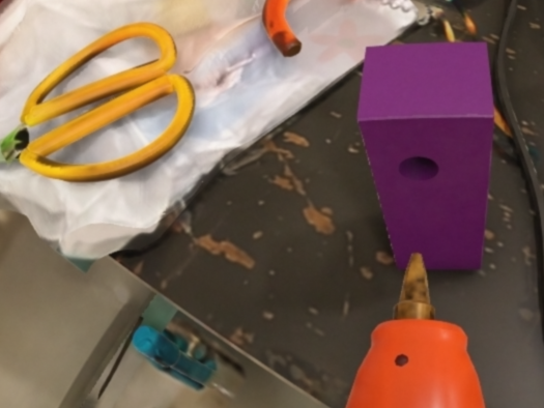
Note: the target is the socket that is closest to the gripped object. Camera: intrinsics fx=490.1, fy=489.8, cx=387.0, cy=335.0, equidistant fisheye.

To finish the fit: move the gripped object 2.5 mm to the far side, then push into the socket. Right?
No. Swing the gripped object's back end 4 degrees to the near side, pivoting on its leading end. Then make that move, and guide it straight in.
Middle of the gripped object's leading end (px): x=416, y=254
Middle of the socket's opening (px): x=418, y=169
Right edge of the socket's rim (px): x=438, y=169
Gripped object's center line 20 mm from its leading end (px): x=413, y=332
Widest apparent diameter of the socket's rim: 41 px
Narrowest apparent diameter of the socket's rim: 24 px
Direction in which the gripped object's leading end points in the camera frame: [0.06, -0.97, 0.22]
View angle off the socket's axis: 53 degrees
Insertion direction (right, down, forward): [0.05, -0.95, 0.30]
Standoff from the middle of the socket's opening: 28.5 mm
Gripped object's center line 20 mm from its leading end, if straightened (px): x=413, y=331
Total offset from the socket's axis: 2.5 mm
